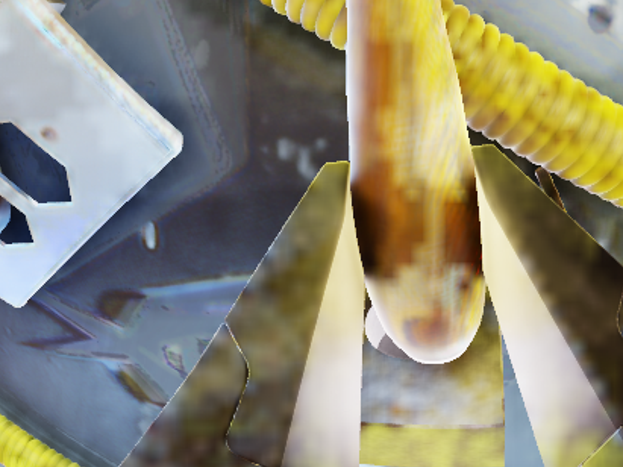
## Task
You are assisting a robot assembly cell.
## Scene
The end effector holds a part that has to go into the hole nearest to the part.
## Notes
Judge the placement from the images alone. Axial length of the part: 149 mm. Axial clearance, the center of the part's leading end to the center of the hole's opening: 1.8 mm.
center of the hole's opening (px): (417, 319)
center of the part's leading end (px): (438, 344)
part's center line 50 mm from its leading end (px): (402, 114)
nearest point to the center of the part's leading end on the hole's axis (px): (416, 314)
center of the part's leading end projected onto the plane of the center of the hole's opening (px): (439, 348)
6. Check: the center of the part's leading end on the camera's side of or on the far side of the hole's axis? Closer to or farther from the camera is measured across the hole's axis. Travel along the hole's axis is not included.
camera's side
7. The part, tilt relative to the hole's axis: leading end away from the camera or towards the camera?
towards
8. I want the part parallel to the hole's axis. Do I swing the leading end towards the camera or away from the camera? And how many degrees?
away, 4.9 degrees
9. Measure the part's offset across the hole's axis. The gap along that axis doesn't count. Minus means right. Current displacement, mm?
-3.3 mm
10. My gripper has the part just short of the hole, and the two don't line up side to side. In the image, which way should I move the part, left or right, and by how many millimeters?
Left, 3.3 mm
